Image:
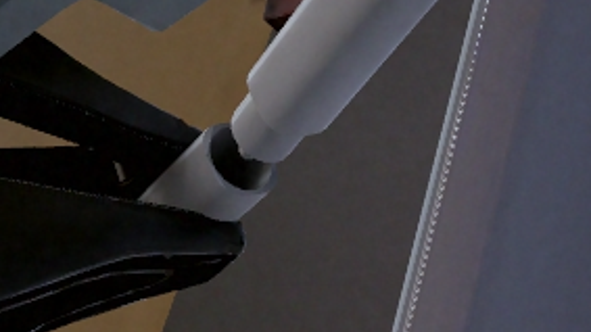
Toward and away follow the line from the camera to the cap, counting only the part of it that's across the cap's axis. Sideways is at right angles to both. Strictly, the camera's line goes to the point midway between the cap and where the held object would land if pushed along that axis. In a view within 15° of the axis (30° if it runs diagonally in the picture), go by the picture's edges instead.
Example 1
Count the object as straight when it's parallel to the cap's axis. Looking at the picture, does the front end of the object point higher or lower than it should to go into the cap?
lower
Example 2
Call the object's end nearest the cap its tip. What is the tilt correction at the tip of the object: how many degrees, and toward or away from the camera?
2° toward the camera
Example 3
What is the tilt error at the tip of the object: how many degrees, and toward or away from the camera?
2° away from the camera
